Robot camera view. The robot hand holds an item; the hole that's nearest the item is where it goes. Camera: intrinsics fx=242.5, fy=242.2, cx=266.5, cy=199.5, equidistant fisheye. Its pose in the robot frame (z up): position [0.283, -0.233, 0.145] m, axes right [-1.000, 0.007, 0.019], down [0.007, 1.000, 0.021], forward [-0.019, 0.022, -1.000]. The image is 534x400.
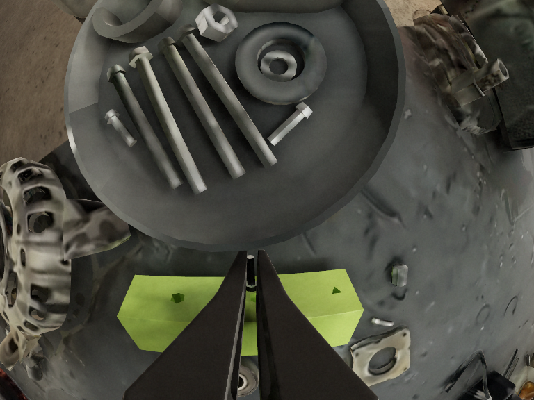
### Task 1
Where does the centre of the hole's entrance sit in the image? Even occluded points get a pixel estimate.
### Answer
[257, 297]
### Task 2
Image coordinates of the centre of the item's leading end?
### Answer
[251, 288]
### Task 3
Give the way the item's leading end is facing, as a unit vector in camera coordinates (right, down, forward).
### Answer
[0.02, 0.97, 0.24]
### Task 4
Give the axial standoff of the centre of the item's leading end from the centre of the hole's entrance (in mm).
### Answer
9.5
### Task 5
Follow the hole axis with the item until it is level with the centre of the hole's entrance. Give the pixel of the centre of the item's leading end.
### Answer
[252, 301]
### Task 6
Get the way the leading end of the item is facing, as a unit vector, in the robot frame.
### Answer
[-0.01, 0.98, -0.22]
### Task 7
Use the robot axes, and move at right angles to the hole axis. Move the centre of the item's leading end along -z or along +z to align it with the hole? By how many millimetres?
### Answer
2.3 mm -z
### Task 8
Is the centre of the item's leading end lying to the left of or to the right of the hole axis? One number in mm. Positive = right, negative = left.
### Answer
-2.4
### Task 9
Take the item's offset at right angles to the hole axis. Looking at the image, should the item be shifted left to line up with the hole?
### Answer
No
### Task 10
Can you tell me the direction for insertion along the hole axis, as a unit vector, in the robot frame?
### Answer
[0.00, 0.90, -0.44]
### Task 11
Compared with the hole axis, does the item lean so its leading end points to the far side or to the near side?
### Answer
near side
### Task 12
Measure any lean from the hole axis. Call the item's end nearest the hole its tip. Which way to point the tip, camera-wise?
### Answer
Away from the camera.
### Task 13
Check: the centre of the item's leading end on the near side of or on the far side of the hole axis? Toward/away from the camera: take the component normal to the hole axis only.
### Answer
near side
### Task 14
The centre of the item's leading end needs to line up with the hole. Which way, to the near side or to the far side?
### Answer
far side
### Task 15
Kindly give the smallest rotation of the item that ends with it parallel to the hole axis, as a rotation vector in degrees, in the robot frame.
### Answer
[-13, 0, -1]
